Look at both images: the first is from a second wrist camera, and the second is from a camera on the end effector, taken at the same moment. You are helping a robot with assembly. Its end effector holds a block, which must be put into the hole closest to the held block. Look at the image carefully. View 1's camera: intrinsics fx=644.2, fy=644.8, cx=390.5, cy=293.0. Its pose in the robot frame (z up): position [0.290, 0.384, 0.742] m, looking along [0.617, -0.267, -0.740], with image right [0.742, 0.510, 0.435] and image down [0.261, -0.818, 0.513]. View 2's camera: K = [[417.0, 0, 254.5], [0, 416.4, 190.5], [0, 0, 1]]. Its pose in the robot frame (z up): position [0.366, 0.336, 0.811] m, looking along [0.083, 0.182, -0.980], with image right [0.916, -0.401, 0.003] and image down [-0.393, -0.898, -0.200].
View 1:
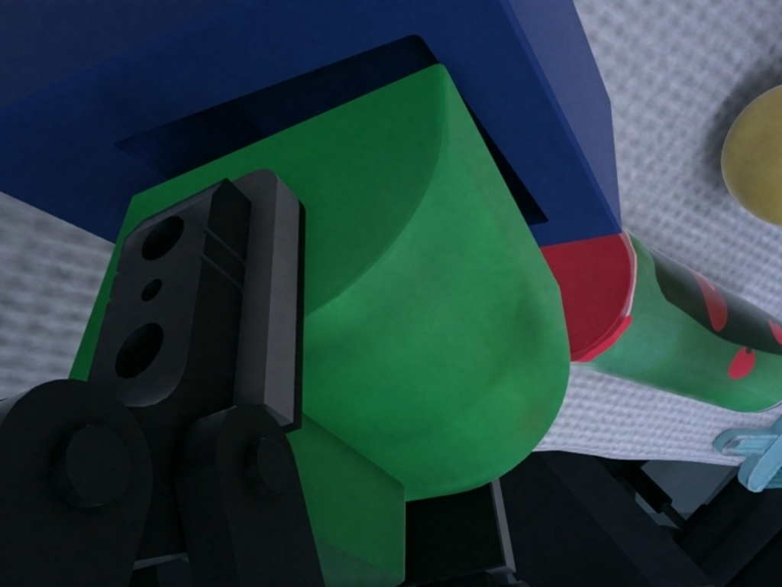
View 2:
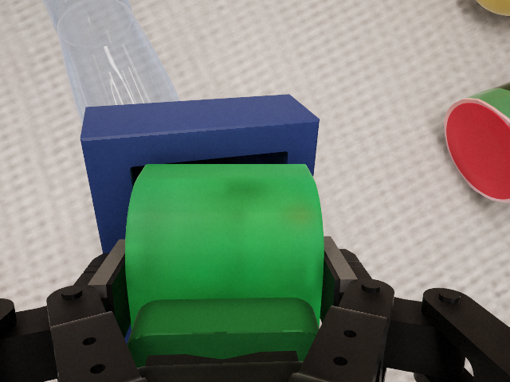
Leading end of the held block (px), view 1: (362, 247)
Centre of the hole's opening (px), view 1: (348, 186)
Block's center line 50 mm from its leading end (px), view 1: (347, 500)
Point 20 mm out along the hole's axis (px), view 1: (341, 277)
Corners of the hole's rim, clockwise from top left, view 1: (110, 143), (417, 32), (549, 221), (312, 266)
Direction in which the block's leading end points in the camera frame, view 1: [0.02, -0.81, 0.59]
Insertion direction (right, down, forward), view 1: [0.04, -0.94, 0.35]
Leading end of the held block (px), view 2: (227, 236)
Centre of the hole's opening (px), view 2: (214, 225)
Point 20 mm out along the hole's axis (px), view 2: (224, 252)
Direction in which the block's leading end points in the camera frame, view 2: [-0.05, -0.36, 0.93]
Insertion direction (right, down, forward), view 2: [-0.28, -0.48, 0.83]
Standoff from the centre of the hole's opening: 13.0 mm
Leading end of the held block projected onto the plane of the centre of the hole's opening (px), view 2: (220, 219)
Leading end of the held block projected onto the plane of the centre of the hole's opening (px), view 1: (365, 189)

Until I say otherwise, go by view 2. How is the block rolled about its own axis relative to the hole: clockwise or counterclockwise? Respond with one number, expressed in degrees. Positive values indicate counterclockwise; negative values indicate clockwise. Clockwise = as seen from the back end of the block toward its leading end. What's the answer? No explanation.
-1

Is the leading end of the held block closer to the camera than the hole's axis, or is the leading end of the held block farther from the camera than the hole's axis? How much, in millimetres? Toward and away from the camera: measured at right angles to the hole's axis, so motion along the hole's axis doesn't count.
Closer, 1.7 mm

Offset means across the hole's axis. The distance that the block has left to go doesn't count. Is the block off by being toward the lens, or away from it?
Toward the lens, 1.7 mm.

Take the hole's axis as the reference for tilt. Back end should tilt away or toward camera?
away

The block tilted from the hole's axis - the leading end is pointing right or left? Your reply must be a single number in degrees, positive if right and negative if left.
+10

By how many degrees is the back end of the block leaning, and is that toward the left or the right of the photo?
10°, toward the left.
